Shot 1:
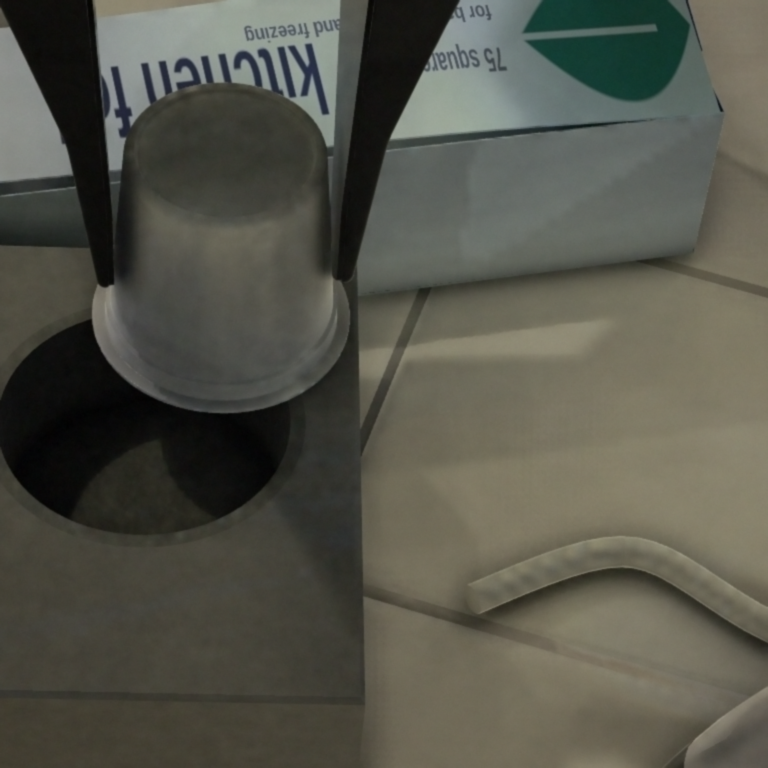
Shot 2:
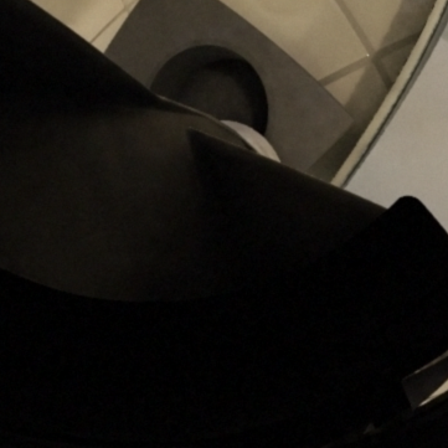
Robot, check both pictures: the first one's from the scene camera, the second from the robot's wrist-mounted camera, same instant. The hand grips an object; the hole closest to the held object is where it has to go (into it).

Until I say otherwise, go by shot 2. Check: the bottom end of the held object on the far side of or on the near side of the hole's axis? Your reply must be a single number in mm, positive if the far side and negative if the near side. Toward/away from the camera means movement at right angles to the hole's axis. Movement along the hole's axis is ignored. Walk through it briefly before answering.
Shot 2: leading end at [222, 185], hole at [200, 112]
Shot 1: leading end at [221, 314], hole at [144, 419]
Let g be the gap along the axis, d the offset away from shot 2's camera, and s the offset downward in shot 2
s ≈ 30.6 mm
In shot 2 it looks -11.3 mm out along the axis: 0.46 g + 0.85 d - 0.25 s = -11.3
In shot 1 it looks 20.8 mm out along the axis: 0.65 g - 0.48 d + 0.6 s = 20.8
Solving: g = 0.4 mm, d = -4.5 mm
Answer: -4.5

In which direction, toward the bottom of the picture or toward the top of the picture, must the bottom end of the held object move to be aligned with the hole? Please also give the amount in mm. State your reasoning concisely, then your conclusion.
Leading end at [222, 185], hole at [200, 112]
Gap along the axis ≈ 0.6 mm
Pushed straight in, it lands at [222, 184]
Its miss has a component of 75.8 px toward the bottom of the picture
Scale that way ≈ 2.48 px/mm
Offset = 75.8 / 2.48 = 30.6 mm
Answer: 30.6 mm up

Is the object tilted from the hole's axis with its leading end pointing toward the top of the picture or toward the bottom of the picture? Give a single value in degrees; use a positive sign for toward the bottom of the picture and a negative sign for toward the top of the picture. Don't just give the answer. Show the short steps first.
Leading end at [222, 185]
10 mm back along its center line: [211, 189]
If it were straight, that would be at [211, 190]
The difference has a component of 0.3 px toward the top of the picture
At about 2.67 px/mm, that's 0.3 / 2.67 = 0.1 mm
Its back end leans asin(0.1 / 10) = 1° that way, so its leading end points toward the bottom of the picture
Answer: 1
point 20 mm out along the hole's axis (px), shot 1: [144, 350]
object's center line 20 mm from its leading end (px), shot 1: [223, 246]
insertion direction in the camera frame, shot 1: [-0.07, 0.66, 0.75]
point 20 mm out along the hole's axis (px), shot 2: [174, 110]
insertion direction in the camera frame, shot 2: [0.43, -0.15, 0.89]
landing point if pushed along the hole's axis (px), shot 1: [221, 316]

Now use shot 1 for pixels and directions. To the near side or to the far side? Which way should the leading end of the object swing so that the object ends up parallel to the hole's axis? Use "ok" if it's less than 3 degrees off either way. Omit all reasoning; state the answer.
ok

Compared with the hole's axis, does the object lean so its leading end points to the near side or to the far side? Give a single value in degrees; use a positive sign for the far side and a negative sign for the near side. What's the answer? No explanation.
1
